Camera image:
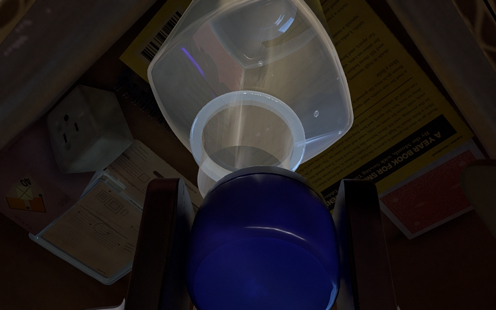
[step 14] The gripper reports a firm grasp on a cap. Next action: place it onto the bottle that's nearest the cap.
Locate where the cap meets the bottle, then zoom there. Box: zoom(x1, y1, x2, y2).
zoom(100, 20, 390, 310)
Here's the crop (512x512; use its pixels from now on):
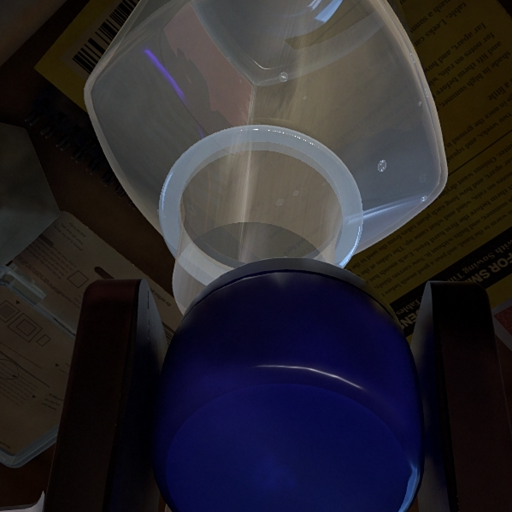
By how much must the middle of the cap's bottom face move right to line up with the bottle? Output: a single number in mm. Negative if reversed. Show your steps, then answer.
Leading end at (290, 354), bottle at (252, 290)
Gap along the axis ≈ 10.1 mm
Pushed straight on, it lands at (291, 305)
Its miss has a component of 39.8 px right
Scale that way ≈ 7.02 px/mm
Offset = 39.8 / 7.02 = 5.7 mm
Answer: -5.7
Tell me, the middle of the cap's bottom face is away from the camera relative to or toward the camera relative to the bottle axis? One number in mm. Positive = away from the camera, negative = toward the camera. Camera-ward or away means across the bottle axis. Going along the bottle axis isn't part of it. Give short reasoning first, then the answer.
Leading end at (290, 354), bottle at (252, 290)
Gap along the axis ≈ 10.1 mm
Pushed straight on, it lands at (291, 305)
Its miss has a component of 12.1 px away from the camera
Scale that way ≈ 5.49 px/mm
Offset = 12.1 / 5.49 = 2.2 mm
Answer: 2.2
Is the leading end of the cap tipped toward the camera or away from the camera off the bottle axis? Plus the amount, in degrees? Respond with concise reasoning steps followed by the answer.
Leading end at (290, 354)
20 mm back along its center line: (286, 465)
If it were straight, that would be at (285, 480)
The difference has a component of 14.6 px toward the camera
At about 6.0 px/mm, that's 14.6 / 6.0 = 2.4 mm
Its tail end leans asin(2.4 / 20) = 7° that way, so its leading end points away from the camera
Answer: away, 7°
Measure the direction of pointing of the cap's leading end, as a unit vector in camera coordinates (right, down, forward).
[0.05, -0.45, 0.89]
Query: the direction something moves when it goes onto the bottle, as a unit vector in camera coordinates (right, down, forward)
[0.06, -0.56, 0.83]
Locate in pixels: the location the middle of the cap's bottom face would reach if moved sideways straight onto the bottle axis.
(247, 338)
